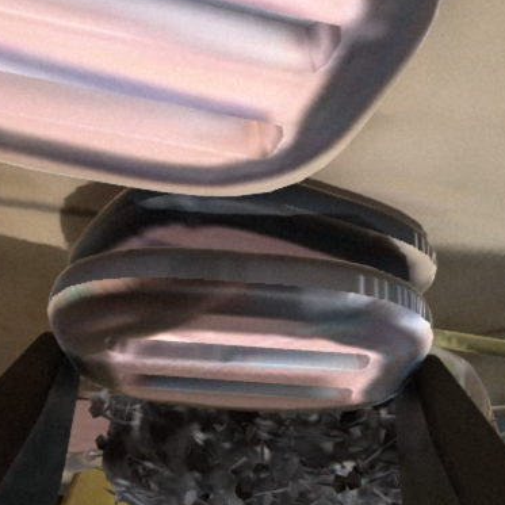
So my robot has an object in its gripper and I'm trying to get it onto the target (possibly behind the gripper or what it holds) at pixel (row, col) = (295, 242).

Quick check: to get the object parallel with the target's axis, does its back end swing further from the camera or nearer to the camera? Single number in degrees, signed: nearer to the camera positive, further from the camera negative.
-2
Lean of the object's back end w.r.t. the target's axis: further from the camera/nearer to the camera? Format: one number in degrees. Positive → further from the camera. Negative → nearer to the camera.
-2
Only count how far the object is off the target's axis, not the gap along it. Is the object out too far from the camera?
No
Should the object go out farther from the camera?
Yes
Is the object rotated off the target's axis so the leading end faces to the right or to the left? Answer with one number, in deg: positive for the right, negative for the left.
1
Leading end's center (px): (240, 319)
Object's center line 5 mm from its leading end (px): (238, 357)
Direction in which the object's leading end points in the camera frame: [0.07, -0.86, 0.50]
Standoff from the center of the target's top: 5 mm
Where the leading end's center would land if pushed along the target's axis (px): (242, 283)
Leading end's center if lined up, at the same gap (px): (240, 330)
